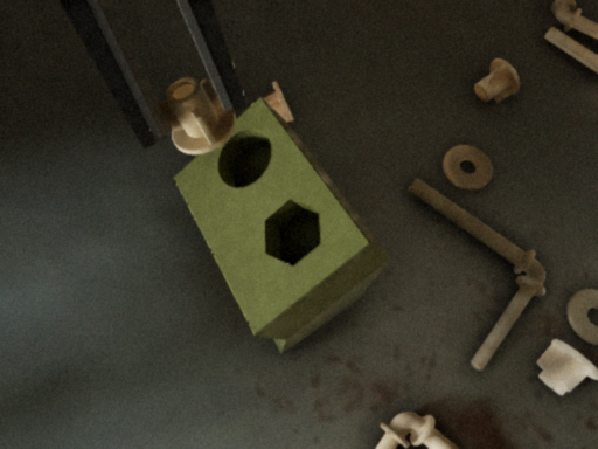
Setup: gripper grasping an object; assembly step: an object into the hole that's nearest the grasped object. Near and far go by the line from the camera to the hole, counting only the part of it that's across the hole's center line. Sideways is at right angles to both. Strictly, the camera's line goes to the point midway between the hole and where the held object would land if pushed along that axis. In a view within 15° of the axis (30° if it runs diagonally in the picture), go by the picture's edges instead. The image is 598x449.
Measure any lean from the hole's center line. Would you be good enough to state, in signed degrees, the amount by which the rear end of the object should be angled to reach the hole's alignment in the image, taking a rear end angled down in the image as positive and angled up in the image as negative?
+19.2°
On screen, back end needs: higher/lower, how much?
Lower, 19.2°
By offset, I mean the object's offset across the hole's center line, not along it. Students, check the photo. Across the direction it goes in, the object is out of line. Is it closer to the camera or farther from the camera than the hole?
Farther
